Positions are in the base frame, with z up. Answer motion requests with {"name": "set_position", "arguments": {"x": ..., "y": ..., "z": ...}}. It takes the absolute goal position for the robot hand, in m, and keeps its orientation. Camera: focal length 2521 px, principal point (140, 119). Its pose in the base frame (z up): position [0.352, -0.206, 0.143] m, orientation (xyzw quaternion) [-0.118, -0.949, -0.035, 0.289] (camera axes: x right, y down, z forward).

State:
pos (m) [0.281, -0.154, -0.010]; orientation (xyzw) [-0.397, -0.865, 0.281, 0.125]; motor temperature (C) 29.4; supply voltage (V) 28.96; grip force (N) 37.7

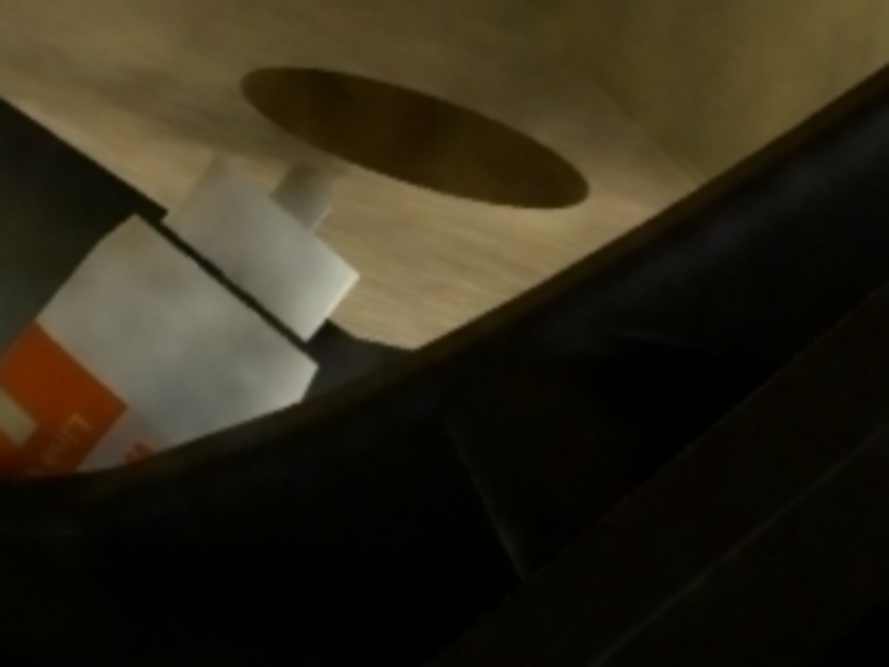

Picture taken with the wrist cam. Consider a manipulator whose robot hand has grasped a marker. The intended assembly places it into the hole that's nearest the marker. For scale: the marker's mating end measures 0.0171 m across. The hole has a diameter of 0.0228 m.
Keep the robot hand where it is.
{"name": "set_position", "arguments": {"x": 0.281, "y": -0.154, "z": -0.010}}
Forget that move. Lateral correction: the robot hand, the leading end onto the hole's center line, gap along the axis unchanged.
{"name": "set_position", "arguments": {"x": 0.283, "y": -0.155, "z": 0.001}}
